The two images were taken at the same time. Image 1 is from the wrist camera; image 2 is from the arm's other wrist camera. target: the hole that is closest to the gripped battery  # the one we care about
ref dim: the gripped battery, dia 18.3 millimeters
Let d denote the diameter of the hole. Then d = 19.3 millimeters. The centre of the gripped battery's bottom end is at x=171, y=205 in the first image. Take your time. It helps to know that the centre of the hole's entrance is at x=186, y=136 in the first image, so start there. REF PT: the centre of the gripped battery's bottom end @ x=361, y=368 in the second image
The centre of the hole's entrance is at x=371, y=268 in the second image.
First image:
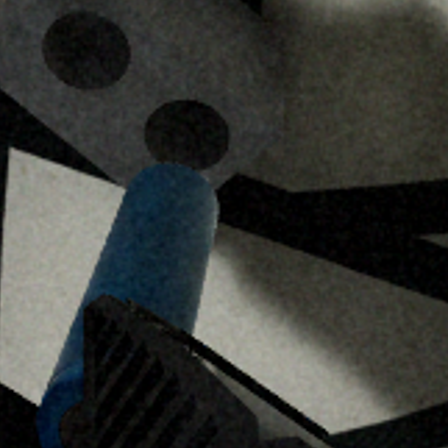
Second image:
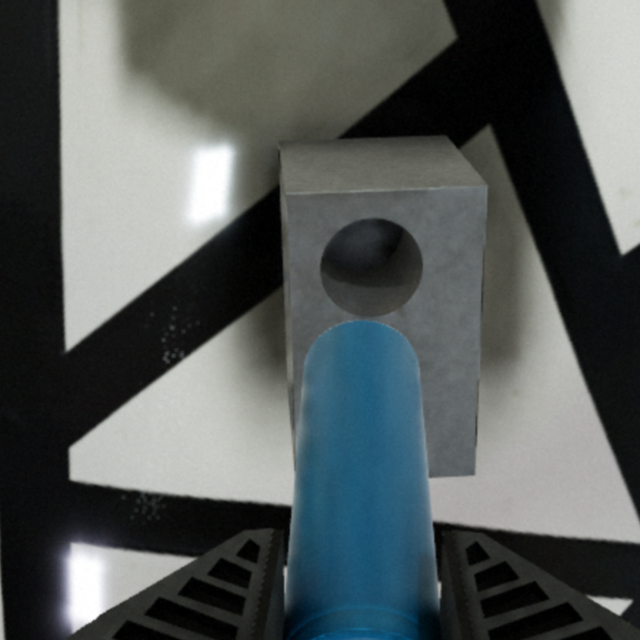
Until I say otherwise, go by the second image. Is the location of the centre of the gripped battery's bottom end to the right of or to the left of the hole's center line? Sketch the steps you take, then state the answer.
Leading end at x=361, y=368, hole at x=371, y=268
Gap along the axis ≈ 35.2 mm
Pushed straight in, it lands at x=343, y=294
Its miss has a component of 34.3 px to the left
Scale that way ≈ 5.32 px/mm
Offset = 34.3 / 5.32 = 6.4 mm
Answer: Left

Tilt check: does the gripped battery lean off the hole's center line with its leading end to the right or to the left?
Right

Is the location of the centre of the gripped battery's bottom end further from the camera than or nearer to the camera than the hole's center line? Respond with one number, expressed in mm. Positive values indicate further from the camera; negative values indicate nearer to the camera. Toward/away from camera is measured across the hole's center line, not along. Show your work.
The second image: leading end at x=361, y=368, hole at x=371, y=268
The first image: leading end at x=171, y=205, hole at x=186, y=136
Let g be the gap along the axis, d the offset away from the second image's camera, and s the offset to the right in the second image
s ≈ -6.5 mm
In the second image it looks 14.4 mm out along the axis: 0.33 g + 0.94 d + 0.05 s = 14.4
In the first image it looks 13.4 mm out along the axis: 0.55 g - 0.3 d + 0.78 s = 13.4
Solving: g = 35.4 mm, d = 3.3 mm
Answer: 3.3

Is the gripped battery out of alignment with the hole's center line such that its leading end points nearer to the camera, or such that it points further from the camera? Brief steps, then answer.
Leading end at x=361, y=368
50 mm back along its center line: x=361, y=587
If it were straight, that would be at x=402, y=537
The difference has a component of 39.9 px further from the camera
At about 7.06 px/mm, that's 39.9 / 7.06 = 5.7 mm
Its back end leans asin(5.7 / 50) = 7° that way, so its leading end points nearer to the camera
Answer: Nearer
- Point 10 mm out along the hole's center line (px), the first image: x=182, y=161
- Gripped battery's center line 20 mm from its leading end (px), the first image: x=155, y=257
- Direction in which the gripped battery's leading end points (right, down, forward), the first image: [0.13, -0.33, 0.94]
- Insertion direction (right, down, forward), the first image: [0.10, -0.48, 0.87]
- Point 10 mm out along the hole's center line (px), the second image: x=377, y=286
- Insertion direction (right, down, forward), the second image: [-0.07, -0.42, 0.91]
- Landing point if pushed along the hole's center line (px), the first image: x=187, y=108

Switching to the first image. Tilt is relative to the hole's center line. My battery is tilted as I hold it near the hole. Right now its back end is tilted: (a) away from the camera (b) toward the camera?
b

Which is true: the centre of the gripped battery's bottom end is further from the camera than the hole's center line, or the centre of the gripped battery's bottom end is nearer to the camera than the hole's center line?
Nearer

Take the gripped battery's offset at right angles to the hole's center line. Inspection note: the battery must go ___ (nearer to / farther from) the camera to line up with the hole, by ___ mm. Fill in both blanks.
Farther from, 7.2 mm
